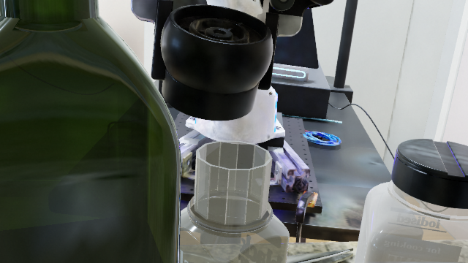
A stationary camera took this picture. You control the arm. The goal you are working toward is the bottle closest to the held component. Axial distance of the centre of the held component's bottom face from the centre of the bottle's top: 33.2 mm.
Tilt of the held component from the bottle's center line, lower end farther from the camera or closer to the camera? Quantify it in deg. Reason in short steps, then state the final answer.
If it were straight, the held component would be seen about 74° from end-on
It's seen about 61° from end-on
Its tail end leans 74 - 61 = 13° closer to the camera, so its lower end points farther from the camera
Answer: 13° farther
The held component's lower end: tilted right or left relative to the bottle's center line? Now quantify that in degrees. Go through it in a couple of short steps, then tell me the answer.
Lower end at (208, 95)
30 mm back along its center line: (217, 41)
If it were straight, that would be at (211, 36)
The difference has a component of 7.0 px right
At about 2.09 px/mm, that's 7.0 / 2.09 = 3.3 mm
Its tail end leans asin(3.3 / 30) = 6° that way, so its lower end points left
Answer: 6° left
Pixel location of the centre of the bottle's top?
(234, 154)
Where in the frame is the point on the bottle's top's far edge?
(233, 140)
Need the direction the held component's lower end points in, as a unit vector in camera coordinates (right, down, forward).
[-0.18, 0.82, 0.54]
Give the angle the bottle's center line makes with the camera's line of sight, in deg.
67
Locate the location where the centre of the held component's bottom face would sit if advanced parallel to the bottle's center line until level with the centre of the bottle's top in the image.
(205, 156)
